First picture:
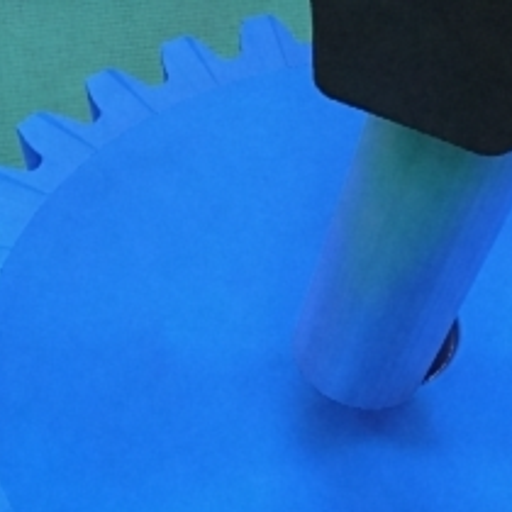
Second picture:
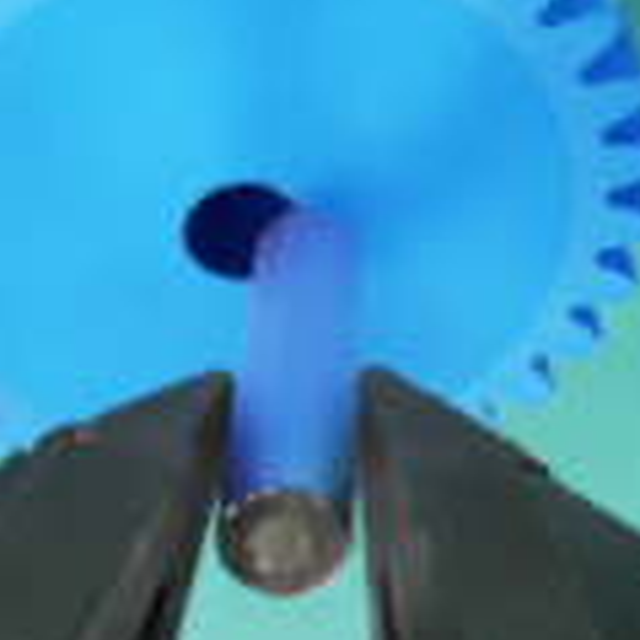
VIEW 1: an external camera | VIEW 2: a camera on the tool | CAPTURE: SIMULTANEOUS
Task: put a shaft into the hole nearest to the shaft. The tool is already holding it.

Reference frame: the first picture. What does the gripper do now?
Swing the shaft's rear end 13° to the left and 3° nearer to the camera, pivoting on its leading end. Shift the shaft 1.7 mm to the right and 7.0 mm further from the camera. Then push it straight in.

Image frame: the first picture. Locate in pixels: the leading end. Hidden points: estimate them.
(357, 357)

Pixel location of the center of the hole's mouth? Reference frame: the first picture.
(379, 328)

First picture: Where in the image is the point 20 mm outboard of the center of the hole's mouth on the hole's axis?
(399, 156)

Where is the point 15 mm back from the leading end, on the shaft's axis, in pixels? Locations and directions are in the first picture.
(412, 227)

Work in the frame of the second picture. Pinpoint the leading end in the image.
(309, 254)

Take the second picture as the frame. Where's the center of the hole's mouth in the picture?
(245, 233)

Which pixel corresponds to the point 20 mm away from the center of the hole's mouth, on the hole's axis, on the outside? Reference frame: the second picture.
(252, 350)

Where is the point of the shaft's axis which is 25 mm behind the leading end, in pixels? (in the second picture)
(298, 370)

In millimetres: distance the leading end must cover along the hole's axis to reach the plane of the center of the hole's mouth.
4.1 mm

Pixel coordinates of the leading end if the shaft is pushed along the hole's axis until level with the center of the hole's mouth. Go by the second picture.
(307, 231)

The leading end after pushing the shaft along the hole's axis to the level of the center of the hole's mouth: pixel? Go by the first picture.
(354, 386)

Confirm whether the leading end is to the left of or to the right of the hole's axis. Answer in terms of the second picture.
right

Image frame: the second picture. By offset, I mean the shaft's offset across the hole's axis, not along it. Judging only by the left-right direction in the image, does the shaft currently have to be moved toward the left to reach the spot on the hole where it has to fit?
Yes
